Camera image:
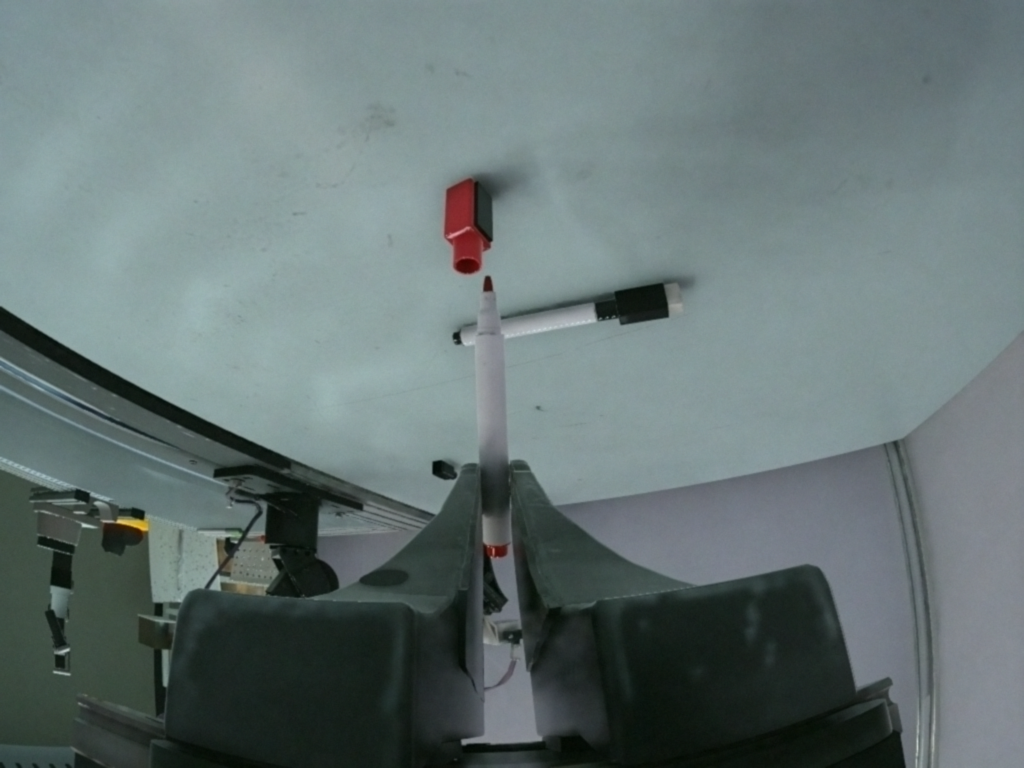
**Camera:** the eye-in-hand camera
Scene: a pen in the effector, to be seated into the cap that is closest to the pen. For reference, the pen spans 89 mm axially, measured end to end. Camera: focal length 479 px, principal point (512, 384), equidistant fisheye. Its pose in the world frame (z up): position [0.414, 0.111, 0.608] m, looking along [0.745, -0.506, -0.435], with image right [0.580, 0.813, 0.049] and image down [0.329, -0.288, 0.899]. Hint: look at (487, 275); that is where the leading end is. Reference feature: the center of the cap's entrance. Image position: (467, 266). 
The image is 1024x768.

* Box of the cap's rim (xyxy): [455, 258, 479, 273]
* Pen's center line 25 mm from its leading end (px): (490, 357)
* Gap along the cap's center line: 3.6 mm
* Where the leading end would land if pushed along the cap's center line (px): (487, 266)
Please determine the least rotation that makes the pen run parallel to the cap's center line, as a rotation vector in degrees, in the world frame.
[-18, -24, 0]
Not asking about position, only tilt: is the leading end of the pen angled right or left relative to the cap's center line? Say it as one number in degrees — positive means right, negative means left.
-1.0
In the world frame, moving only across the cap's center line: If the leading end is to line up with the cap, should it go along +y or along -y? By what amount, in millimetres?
-y, 4.6 mm
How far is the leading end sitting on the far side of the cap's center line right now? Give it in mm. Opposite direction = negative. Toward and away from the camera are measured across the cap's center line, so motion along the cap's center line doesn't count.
0.4
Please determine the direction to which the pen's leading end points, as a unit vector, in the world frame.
[-0.40, 0.30, -0.86]
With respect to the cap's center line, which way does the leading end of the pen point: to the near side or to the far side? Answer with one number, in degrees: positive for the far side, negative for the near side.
-30.2
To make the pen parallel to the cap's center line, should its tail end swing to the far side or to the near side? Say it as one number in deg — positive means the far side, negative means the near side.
-30.2
